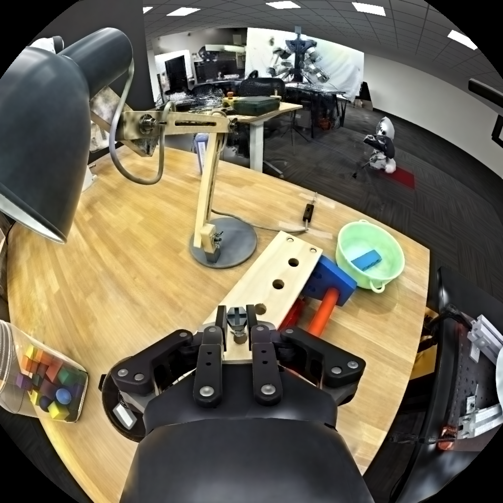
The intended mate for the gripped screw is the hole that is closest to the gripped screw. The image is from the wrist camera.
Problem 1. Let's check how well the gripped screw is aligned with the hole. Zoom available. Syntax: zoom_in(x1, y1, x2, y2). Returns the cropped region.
zoom_in(190, 290, 290, 390)
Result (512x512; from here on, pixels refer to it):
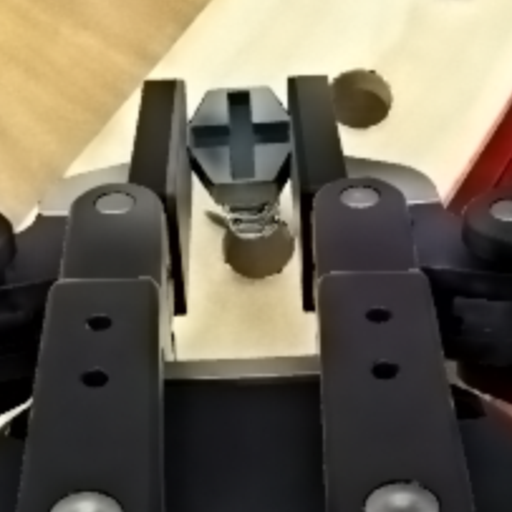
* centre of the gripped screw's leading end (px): [254, 224]
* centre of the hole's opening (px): [257, 245]
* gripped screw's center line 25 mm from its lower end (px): [248, 186]
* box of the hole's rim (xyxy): [222, 212, 292, 278]
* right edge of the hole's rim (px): [292, 239]
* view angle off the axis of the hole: 17°
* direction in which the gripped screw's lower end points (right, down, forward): [-0.01, 0.63, 0.78]
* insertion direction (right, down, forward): [0.01, 0.65, 0.76]
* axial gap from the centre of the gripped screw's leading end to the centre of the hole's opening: 3.3 mm
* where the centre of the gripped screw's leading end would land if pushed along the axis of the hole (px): [255, 229]
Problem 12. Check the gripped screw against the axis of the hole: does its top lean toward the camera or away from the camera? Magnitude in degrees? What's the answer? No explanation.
toward, 1°
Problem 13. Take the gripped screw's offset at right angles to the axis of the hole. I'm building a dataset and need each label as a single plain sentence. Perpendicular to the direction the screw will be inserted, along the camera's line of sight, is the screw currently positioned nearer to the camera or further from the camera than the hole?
It is positioned further from the camera.
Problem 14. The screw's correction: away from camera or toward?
Toward the camera.
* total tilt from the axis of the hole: 2°
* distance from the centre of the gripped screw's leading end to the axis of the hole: 3.5 mm
